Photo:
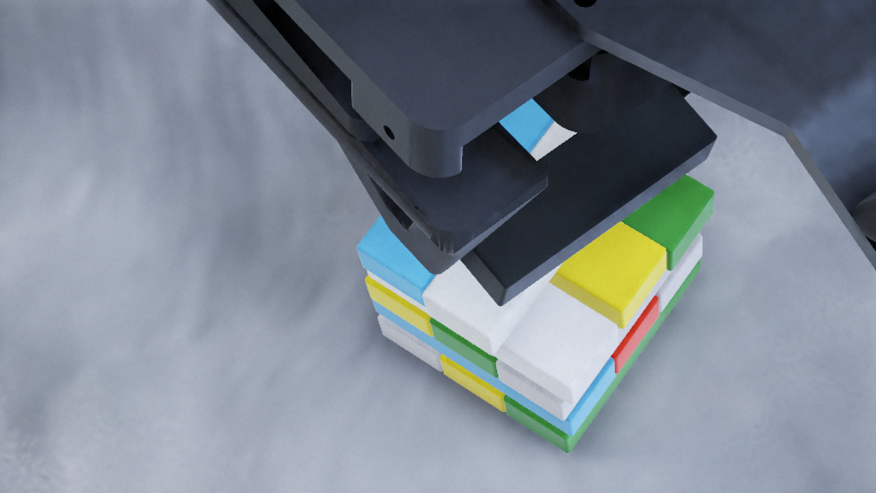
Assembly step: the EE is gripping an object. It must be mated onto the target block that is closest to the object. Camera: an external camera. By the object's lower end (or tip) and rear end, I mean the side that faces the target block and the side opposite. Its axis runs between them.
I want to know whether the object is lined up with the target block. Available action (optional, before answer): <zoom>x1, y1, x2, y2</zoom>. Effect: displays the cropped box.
<zoom>400, 0, 800, 400</zoom>
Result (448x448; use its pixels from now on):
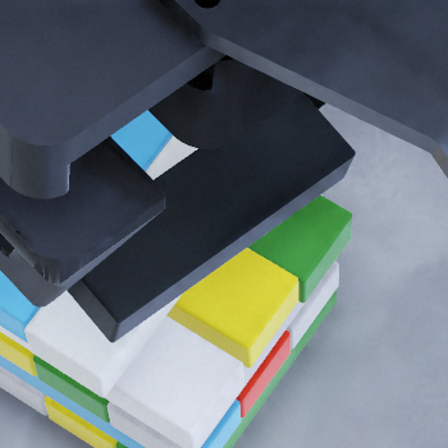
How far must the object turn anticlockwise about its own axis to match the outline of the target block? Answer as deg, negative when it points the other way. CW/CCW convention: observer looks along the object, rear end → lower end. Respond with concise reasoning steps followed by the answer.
Across its lower end, its midline runs from (168,187) to (230,260)
Matched to the target block, that would run from (159,196) to (239,251)
So it's rolled about 16° clockwise
Answer: 16
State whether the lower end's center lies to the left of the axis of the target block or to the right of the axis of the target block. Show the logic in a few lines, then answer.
Lower end at (199,223), target block at (237,291)
Gap along the axis ≈ 27.6 mm
Pushed straight on, it lands at (205,289)
Its miss has a component of 31.5 px to the left
Scale that way ≈ 5.68 px/mm
Offset = 31.5 / 5.68 = 5.5 mm
Answer: left
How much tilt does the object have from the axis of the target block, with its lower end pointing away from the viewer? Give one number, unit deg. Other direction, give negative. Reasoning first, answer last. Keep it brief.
Lower end at (199,223)
10 mm back along its center line: (208,199)
If it were straight, that would be at (196,197)
The difference has a component of 1.9 px toward the viewer
At about 5.53 px/mm, that's 1.9 / 5.53 = 0.3 mm
Its rear end leans asin(0.3 / 10) = 2° that way, so its lower end points away from the viewer
Answer: 2
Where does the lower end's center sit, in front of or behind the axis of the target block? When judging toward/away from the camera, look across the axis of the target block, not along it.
behind
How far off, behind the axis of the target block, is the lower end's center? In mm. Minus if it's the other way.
0.8
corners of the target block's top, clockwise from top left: (226,232), (301,277), (248,351), (173,305)
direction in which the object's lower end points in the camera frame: [-0.09, 0.38, 0.92]
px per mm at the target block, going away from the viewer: 5.2
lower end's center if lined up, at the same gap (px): (233,225)
